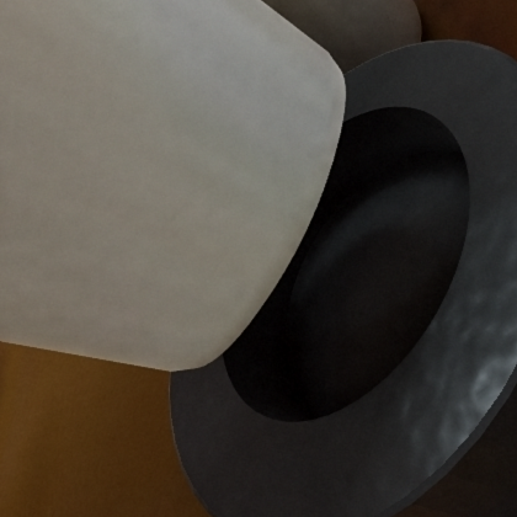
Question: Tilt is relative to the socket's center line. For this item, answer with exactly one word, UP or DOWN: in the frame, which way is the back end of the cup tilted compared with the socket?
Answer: DOWN
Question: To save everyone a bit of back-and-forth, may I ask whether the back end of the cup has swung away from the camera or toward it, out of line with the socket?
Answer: Away
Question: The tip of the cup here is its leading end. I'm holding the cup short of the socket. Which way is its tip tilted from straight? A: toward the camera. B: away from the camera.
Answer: A
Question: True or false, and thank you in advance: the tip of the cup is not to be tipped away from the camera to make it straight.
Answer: False
